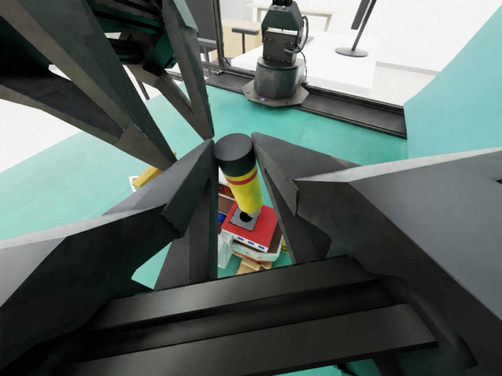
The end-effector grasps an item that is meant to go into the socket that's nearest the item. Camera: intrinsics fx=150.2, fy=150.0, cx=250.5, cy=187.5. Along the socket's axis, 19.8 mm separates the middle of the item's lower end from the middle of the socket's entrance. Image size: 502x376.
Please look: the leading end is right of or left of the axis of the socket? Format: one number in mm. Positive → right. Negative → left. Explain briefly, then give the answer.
Leading end at (254, 212), socket at (246, 216)
Gap along the axis ≈ 19.8 mm
Pushed straight in, it lands at (253, 220)
Its miss has a component of 7.3 px right
Scale that way ≈ 0.91 px/mm
Offset = 7.3 / 0.91 = 8.0 mm
So: +8.0

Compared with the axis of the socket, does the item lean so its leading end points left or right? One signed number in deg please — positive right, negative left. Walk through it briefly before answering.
Leading end at (254, 212)
50 mm back along its center line: (244, 182)
If it were straight, that would be at (257, 179)
The difference has a component of 12.7 px left
At about 1.4 px/mm, that's 12.7 / 1.4 = 9.1 mm
Its back end leans asin(9.1 / 50) = 10° that way, so its leading end points right
So: +10

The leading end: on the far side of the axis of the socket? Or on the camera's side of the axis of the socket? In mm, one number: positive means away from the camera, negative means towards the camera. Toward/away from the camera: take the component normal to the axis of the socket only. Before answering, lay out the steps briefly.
Leading end at (254, 212), socket at (246, 216)
Gap along the axis ≈ 19.8 mm
Pushed straight in, it lands at (253, 220)
Its miss has a component of 4.1 px towards the camera
Scale that way ≈ 0.84 px/mm
Offset = 4.1 / 0.84 = 4.9 mm
So: -4.9

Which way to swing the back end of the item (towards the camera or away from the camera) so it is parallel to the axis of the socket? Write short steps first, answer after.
If it were straight, the item would be seen about 27° from end-on
It's seen about 26° from end-on
Its back end leans 27 - 26 = 1° towards the camera, so its leading end points away from the camera
So: Away
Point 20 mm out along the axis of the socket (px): (246, 207)
